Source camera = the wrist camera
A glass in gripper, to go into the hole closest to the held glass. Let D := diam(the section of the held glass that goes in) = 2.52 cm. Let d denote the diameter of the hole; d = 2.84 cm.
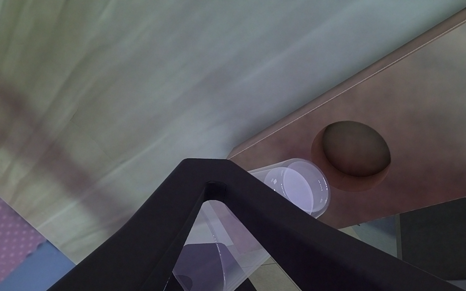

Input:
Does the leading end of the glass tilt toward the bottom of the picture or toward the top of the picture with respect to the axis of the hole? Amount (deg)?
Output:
down, 2 degrees
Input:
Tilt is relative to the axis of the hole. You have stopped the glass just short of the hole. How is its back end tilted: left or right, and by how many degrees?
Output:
Left, 15°
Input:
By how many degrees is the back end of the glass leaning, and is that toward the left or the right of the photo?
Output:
15°, toward the left.
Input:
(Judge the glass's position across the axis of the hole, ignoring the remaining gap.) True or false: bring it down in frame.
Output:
False
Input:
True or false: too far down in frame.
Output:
True
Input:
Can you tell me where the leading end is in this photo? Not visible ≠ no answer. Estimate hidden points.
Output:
[304, 186]
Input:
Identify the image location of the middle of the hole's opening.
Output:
[347, 157]
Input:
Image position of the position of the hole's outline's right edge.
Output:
[390, 166]
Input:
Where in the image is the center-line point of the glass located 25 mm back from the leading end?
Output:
[260, 209]
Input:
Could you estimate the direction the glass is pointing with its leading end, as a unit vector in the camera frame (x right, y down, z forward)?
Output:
[0.74, -0.21, 0.64]
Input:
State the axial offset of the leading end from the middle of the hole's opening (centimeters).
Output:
0.9 cm
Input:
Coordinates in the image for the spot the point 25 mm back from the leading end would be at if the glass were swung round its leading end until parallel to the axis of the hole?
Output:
[276, 219]
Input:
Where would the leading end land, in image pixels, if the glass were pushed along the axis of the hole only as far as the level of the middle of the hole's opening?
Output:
[311, 178]
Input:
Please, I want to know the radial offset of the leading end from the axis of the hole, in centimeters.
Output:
1.8 cm
